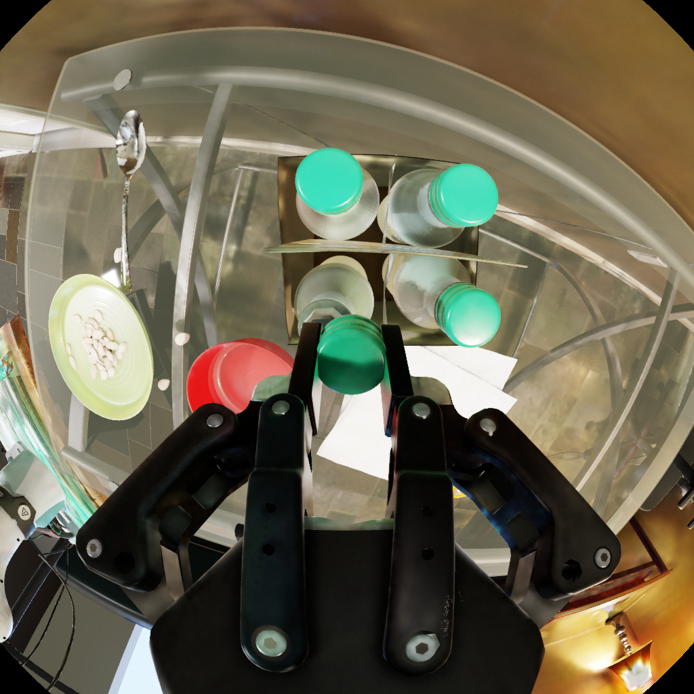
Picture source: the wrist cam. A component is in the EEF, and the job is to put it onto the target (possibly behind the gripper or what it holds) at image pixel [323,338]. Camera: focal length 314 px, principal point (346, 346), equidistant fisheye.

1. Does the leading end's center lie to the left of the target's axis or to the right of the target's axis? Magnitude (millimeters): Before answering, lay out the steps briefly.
Leading end at (352, 345), target at (323, 338)
Gap along the axis ≈ 7.0 mm
Pushed straight on, it lands at (352, 339)
Its miss has a component of 29.0 px to the right
Scale that way ≈ 2.48 px/mm
Offset = 29.0 / 2.48 = 11.7 mm
=> 11.7 mm right

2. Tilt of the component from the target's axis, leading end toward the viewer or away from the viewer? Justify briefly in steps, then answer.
Leading end at (352, 345)
10 mm back along its center line: (351, 356)
If it were straight, that would be at (352, 355)
The difference has a component of 1.7 px away from the viewer
At about 2.64 px/mm, that's 1.7 / 2.64 = 0.6 mm
Its tail end leans asin(0.6 / 10) = 3° that way, so its leading end points toward the viewer
=> Toward

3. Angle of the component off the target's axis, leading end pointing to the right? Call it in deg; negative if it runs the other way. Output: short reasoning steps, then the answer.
Leading end at (352, 345)
10 mm back along its center line: (351, 356)
If it were straight, that would be at (352, 355)
The difference has a component of 0.1 px to the left
At about 2.83 px/mm, that's 0.1 / 2.83 = 0.0 mm
Its tail end leans asin(0.0 / 10) = 0° that way
=> 0

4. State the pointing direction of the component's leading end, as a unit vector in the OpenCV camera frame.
[0.03, -0.40, 0.91]

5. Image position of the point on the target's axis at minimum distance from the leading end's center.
(321, 344)
